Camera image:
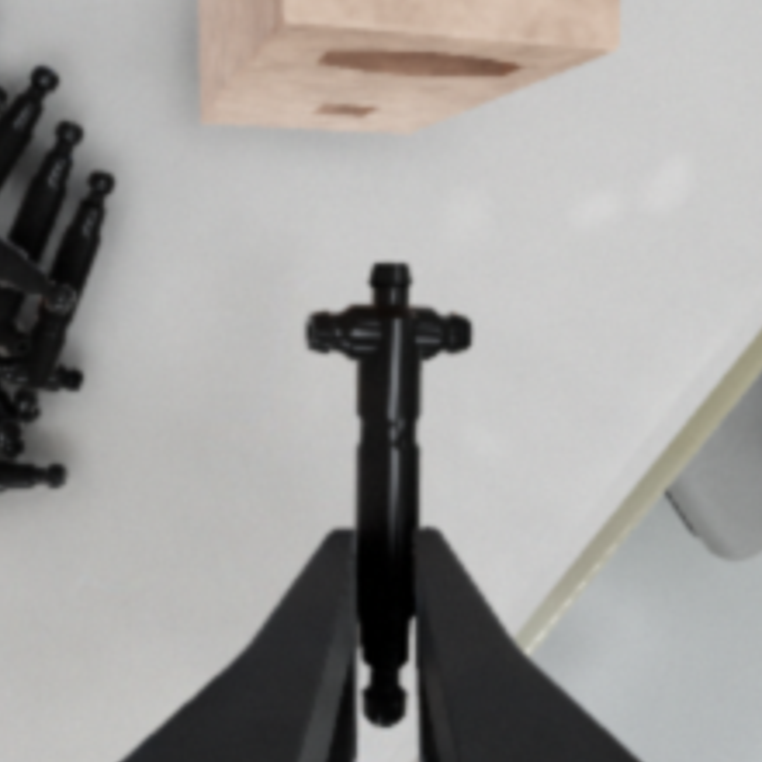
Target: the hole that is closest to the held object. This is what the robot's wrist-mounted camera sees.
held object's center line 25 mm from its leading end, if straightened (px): (390, 457)
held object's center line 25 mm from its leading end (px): (387, 460)
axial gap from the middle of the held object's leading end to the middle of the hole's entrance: 25.2 mm
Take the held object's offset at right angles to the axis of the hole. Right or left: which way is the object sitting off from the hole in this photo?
left
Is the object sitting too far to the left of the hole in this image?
Yes
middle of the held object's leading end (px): (390, 263)
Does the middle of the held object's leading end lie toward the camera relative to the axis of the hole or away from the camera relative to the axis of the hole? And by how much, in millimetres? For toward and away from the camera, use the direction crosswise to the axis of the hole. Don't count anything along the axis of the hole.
0.6 mm toward
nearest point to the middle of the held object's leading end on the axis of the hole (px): (419, 264)
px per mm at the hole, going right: 7.9
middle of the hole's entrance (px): (421, 64)
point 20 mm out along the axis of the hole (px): (420, 223)
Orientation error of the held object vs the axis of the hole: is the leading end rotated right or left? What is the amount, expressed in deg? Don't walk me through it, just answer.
1° right
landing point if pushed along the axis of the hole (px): (391, 63)
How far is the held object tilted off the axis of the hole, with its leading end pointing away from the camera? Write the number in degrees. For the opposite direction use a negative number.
4
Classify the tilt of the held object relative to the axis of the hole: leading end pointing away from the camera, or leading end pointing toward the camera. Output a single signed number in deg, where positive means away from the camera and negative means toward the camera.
4
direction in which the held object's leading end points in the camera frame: [0.01, -1.00, 0.01]
